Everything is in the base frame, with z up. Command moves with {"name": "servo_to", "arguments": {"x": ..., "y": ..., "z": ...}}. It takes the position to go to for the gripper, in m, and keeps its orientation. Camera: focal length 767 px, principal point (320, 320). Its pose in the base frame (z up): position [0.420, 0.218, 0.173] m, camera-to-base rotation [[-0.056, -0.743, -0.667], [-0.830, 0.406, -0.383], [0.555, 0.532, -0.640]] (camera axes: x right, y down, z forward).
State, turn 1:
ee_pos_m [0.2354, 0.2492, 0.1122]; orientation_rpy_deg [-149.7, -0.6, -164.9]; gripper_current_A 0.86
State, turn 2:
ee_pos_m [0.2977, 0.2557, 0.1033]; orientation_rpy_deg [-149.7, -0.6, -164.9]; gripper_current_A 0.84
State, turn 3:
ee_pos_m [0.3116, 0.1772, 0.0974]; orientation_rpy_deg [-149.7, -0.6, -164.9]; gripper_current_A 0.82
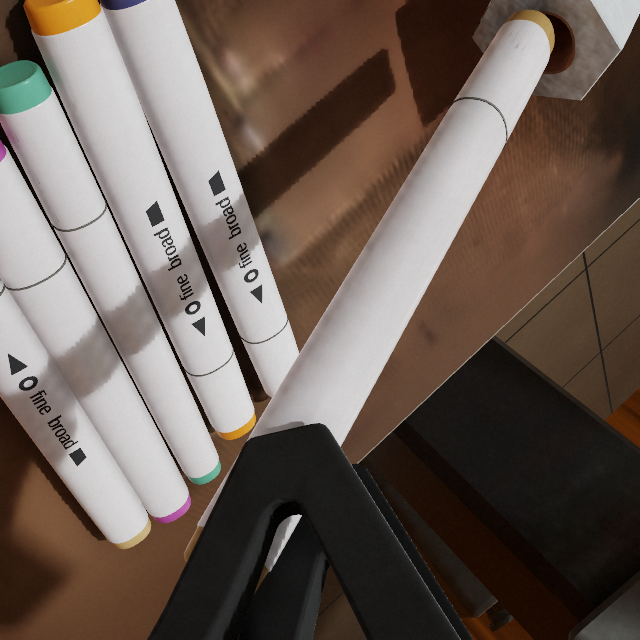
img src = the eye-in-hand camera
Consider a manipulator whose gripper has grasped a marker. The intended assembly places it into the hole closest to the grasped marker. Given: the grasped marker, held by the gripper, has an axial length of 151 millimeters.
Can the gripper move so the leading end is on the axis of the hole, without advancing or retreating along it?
{"name": "servo_to", "arguments": {"x": 0.3055, "y": 0.1750, "z": 0.0981}}
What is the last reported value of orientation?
[-149.7, -0.6, -164.9]
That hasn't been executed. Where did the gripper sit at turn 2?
[0.2977, 0.2557, 0.1033]
